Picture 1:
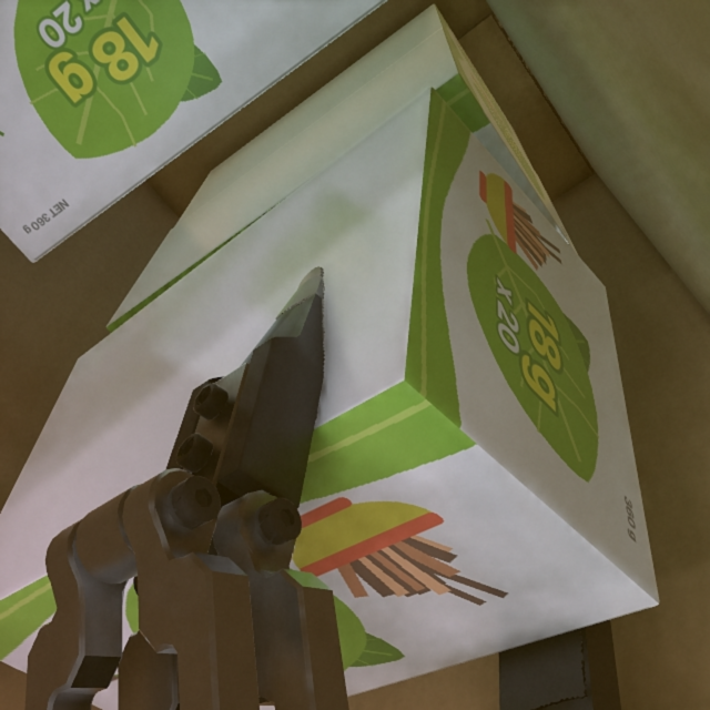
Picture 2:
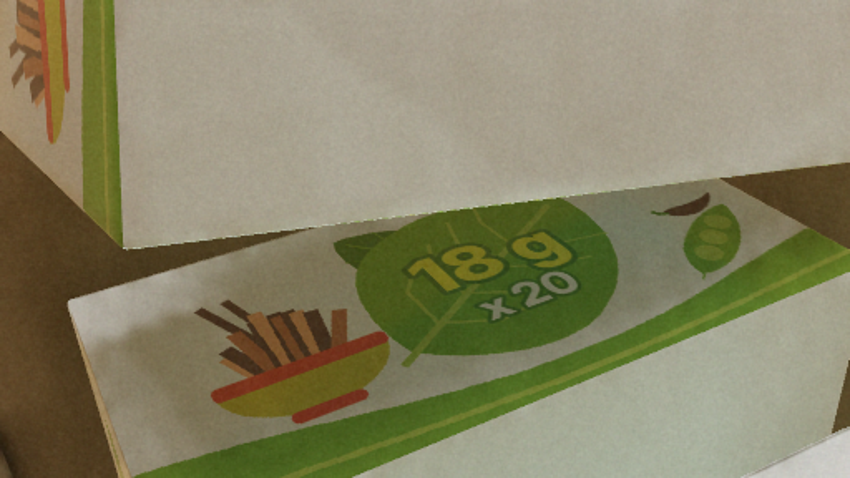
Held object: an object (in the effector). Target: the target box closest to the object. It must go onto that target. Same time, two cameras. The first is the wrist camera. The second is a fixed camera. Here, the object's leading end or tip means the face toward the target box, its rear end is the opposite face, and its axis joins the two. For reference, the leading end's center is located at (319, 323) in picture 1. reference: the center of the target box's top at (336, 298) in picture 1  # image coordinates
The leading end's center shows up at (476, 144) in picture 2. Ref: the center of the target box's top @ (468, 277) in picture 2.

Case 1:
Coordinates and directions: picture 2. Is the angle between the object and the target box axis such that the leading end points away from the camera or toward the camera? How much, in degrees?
Toward, 14.3°

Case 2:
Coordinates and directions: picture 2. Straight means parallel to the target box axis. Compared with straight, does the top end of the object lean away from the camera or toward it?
away

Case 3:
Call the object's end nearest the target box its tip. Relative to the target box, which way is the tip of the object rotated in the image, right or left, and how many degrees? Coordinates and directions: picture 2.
Left, 5.5 degrees

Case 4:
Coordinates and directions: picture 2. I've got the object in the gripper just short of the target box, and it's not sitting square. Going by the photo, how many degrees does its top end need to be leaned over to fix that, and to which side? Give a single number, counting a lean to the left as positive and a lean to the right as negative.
5.5°

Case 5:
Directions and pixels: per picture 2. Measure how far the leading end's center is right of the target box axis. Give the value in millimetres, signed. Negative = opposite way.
2

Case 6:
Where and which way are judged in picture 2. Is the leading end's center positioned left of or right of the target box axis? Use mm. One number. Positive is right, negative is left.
2

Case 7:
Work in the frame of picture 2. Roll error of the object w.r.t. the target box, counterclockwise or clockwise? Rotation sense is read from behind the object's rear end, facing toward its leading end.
Counterclockwise

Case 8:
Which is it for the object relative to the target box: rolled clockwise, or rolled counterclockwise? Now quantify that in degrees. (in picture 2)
Counterclockwise, 5.2°

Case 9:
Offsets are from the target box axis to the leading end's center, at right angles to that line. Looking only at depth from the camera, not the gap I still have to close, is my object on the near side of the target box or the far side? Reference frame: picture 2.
It's on the near side.

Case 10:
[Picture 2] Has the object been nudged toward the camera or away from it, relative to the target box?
Toward it
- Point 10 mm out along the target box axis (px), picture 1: (334, 312)
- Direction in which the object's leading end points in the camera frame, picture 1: [0.11, -0.69, 0.72]
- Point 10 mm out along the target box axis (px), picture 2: (467, 233)
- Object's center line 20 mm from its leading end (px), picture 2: (485, 23)
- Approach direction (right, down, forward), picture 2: [0.05, 0.85, 0.52]
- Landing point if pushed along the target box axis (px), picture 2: (479, 299)
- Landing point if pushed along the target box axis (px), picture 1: (327, 278)

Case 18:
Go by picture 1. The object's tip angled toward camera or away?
toward
